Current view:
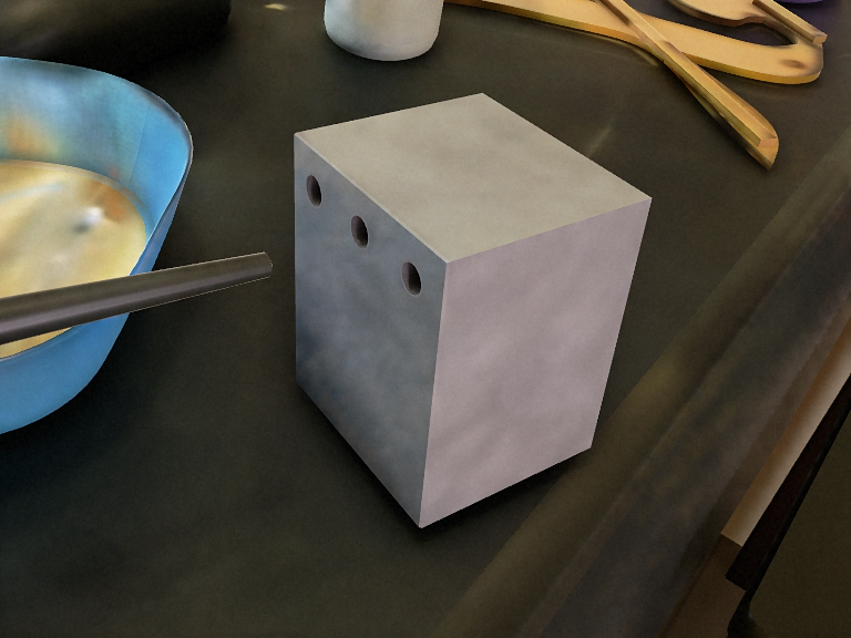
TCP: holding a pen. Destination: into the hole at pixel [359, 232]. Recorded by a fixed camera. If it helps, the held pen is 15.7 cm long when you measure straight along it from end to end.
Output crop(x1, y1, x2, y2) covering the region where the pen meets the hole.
crop(60, 50, 450, 440)
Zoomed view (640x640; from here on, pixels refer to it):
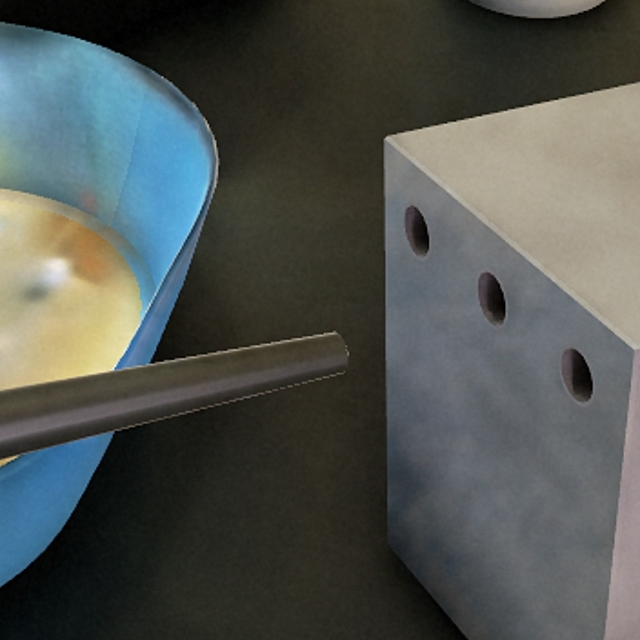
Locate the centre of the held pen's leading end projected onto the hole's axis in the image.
x=317, y=348
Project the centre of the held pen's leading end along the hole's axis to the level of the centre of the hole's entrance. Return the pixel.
x=527, y=299
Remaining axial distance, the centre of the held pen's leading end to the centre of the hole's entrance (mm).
20.4 mm
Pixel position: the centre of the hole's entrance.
x=491, y=299
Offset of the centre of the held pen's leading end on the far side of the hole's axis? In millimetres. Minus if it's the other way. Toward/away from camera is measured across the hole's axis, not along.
-7.7
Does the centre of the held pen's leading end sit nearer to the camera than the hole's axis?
Yes
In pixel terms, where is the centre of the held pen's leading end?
x=347, y=351
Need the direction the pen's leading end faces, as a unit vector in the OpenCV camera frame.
[0.81, -0.22, 0.55]
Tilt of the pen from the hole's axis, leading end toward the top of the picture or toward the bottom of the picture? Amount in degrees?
Down, 4°
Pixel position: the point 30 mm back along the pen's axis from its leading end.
x=33, y=417
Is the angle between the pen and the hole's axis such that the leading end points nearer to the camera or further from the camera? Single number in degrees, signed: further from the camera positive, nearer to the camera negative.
3
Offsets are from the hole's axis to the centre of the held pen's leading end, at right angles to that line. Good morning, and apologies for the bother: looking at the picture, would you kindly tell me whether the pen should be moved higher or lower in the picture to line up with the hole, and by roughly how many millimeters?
Higher, by 1.1 mm
